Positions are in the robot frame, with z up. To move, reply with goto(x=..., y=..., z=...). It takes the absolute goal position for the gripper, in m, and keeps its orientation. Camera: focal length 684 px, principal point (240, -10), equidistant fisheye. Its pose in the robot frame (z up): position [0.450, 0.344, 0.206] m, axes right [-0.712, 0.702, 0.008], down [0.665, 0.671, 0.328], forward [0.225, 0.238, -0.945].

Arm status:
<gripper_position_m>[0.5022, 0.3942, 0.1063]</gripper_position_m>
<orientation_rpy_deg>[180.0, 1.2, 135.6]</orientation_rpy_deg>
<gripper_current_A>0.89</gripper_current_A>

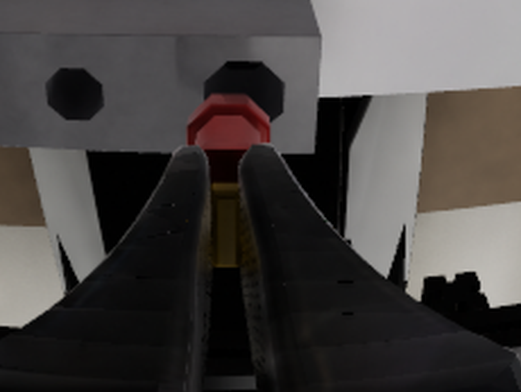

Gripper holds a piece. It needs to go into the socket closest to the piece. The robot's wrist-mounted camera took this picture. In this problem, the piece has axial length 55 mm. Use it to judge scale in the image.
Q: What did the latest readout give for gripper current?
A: 0.89 A
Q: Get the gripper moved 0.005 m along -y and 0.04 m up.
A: goto(x=0.5022, y=0.3892, z=0.1463)
